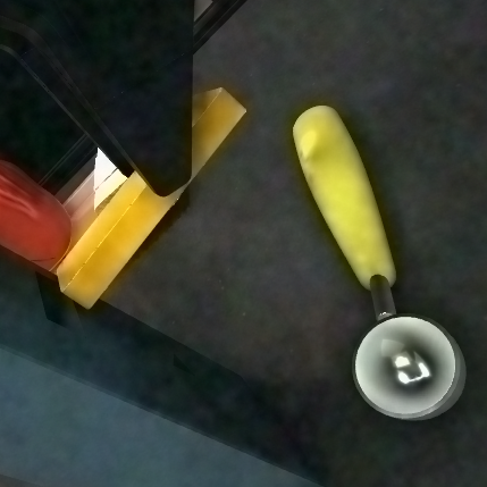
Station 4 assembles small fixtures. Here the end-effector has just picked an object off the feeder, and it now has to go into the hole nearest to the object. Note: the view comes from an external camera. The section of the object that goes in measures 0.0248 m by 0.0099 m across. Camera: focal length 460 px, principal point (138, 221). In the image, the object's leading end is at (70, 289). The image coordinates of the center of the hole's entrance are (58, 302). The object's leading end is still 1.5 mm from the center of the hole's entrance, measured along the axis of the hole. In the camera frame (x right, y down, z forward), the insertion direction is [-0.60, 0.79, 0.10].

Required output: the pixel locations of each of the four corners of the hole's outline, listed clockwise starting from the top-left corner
(34, 270), (68, 288), (86, 338), (46, 318)
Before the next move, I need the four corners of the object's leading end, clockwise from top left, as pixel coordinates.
(55, 269), (79, 285), (87, 312), (59, 294)
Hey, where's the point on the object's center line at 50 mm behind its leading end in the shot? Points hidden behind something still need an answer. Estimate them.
(169, 164)
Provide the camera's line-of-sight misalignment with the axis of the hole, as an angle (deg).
70.4 degrees
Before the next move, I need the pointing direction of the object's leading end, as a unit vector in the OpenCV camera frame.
[-0.62, 0.79, 0.01]
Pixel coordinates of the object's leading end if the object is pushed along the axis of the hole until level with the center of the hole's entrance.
(67, 293)
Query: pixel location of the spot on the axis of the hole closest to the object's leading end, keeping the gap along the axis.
(61, 298)
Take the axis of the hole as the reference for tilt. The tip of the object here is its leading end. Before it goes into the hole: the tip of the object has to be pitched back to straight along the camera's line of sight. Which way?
Away from the lens
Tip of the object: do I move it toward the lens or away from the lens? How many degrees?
Away from the lens, 5.2°
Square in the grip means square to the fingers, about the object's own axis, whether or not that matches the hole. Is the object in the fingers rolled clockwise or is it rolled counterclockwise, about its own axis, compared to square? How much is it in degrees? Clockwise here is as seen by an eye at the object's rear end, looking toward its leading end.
Clockwise, 9.1 degrees
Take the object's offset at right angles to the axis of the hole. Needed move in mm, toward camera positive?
11.2 mm
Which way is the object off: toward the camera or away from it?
Away from the camera, 11.2 mm.
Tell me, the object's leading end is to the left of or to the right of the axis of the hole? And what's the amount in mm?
Right, 0.6 mm
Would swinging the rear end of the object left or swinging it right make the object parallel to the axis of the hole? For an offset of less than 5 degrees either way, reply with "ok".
ok
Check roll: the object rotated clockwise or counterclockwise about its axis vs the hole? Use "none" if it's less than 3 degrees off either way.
Clockwise
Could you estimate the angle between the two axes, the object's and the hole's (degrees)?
5.3 degrees
